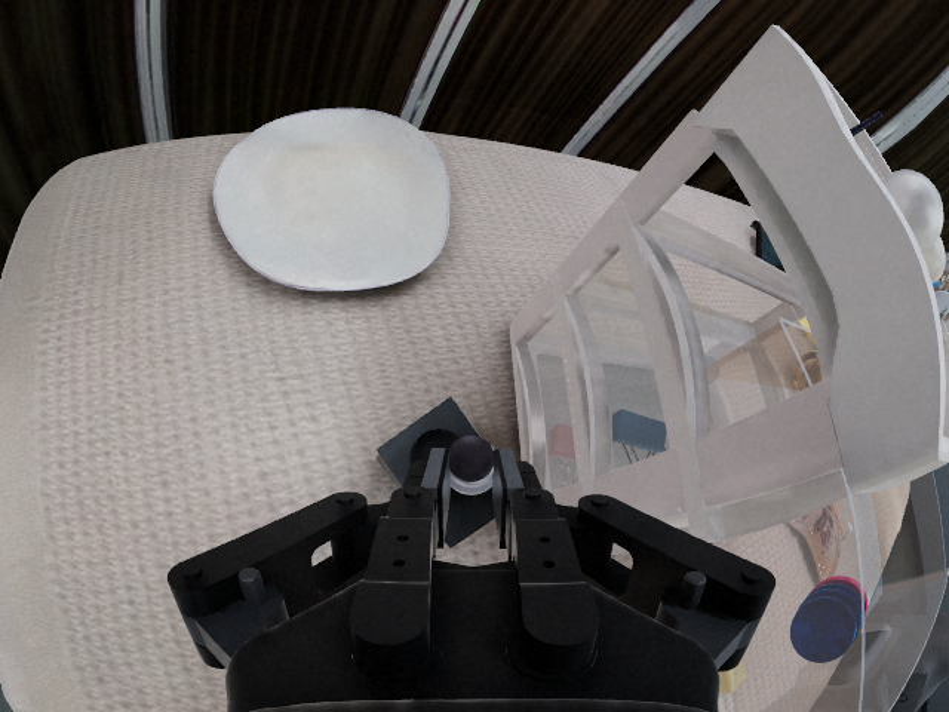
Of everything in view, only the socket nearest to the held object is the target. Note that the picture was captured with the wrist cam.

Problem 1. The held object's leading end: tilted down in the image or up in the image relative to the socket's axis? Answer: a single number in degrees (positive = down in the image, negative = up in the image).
20

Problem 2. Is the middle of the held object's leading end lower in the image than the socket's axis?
Yes

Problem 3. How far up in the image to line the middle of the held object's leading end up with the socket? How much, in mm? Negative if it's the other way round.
2

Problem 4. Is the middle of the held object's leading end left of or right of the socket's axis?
Right
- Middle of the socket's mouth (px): [439, 459]
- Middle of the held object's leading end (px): [471, 467]
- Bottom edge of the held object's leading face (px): [471, 495]
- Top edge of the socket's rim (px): [439, 429]
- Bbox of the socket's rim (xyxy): [409, 429, 469, 488]
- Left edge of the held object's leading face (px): [442, 467]
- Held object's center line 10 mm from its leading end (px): [471, 462]
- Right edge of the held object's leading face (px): [499, 467]
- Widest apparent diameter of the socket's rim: 60 px
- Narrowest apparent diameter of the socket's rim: 58 px
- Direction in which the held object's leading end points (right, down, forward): [-0.02, 0.45, 0.89]
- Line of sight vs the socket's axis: 9 degrees
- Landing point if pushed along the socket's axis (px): [471, 463]
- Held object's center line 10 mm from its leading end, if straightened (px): [471, 471]
